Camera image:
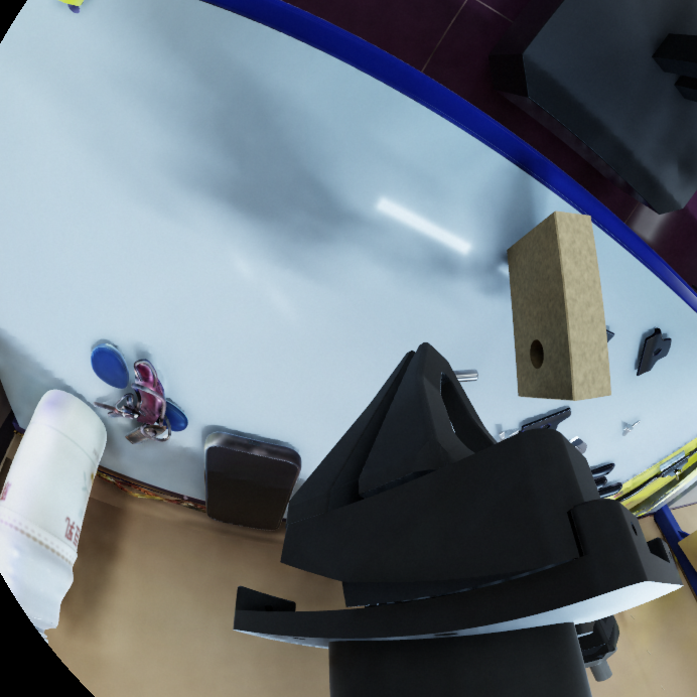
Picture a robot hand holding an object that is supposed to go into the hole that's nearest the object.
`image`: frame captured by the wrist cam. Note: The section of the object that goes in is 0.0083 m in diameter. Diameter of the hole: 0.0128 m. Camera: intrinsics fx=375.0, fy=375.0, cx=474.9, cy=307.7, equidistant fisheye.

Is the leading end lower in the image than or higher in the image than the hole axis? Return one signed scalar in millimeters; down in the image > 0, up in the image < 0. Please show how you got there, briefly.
Leading end at (477, 374), hole at (536, 354)
Gap along the axis ≈ 28.2 mm
Pushed straight in, it lands at (538, 370)
Its miss has a component of 16.1 px down in the image
Scale that way ≈ 2.28 px/mm
Offset = 16.1 / 2.28 = 7.1 mm
=> +7.1

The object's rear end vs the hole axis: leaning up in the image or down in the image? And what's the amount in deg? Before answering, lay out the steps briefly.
Leading end at (477, 374)
10 mm back along its center line: (453, 376)
If it were straight, that would be at (453, 376)
The difference has a component of 0.2 px down in the image
At about 2.48 px/mm, that's 0.2 / 2.48 = 0.1 mm
Its rear end leans asin(0.1 / 10) = 1° that way, so its leading end points up in the image
=> down, 1 deg

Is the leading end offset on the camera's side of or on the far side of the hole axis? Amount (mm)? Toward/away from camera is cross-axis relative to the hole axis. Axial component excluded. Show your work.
Leading end at (477, 374), hole at (536, 354)
Gap along the axis ≈ 28.2 mm
Pushed straight in, it lands at (538, 370)
Its miss has a component of 0.7 px towards the camera
Scale that way ≈ 1.07 px/mm
Offset = 0.7 / 1.07 = 0.7 mm
=> camera's side, 0.7 mm

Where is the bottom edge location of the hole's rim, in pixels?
(537, 368)

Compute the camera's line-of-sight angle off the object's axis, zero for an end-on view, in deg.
74 deg
